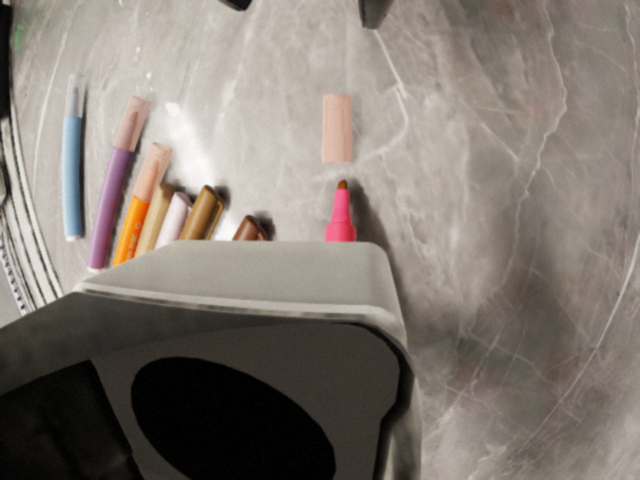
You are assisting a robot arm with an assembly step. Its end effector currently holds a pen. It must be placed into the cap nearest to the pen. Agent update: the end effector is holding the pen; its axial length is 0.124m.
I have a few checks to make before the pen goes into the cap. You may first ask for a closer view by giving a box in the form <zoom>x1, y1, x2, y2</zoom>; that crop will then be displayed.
<zoom>290, 140, 390, 240</zoom>
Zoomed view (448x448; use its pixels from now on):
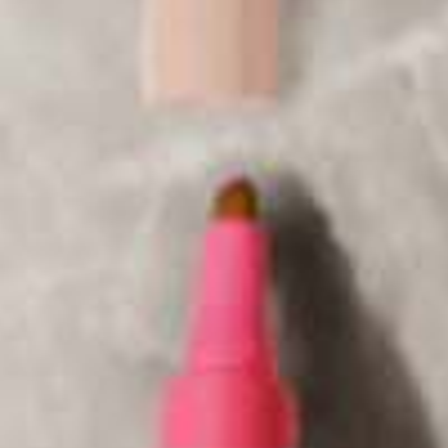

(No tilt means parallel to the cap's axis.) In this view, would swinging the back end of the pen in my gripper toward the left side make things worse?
Yes

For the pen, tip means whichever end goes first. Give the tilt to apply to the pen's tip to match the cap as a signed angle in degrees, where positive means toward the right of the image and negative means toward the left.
-2°

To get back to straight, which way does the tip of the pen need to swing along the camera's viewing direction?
Toward the camera

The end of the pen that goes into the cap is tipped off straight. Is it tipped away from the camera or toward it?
away

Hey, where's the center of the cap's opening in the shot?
[207, 102]

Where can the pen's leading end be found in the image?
[239, 176]

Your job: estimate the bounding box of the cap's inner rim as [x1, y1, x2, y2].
[162, 99, 253, 104]

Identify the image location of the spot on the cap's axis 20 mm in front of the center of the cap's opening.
[207, 273]

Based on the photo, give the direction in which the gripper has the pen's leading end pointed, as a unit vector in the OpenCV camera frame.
[0.06, -0.96, 0.28]

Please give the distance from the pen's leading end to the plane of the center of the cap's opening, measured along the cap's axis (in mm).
9 mm

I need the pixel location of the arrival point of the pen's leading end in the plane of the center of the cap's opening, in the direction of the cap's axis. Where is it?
[239, 102]

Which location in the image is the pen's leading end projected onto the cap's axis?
[207, 176]
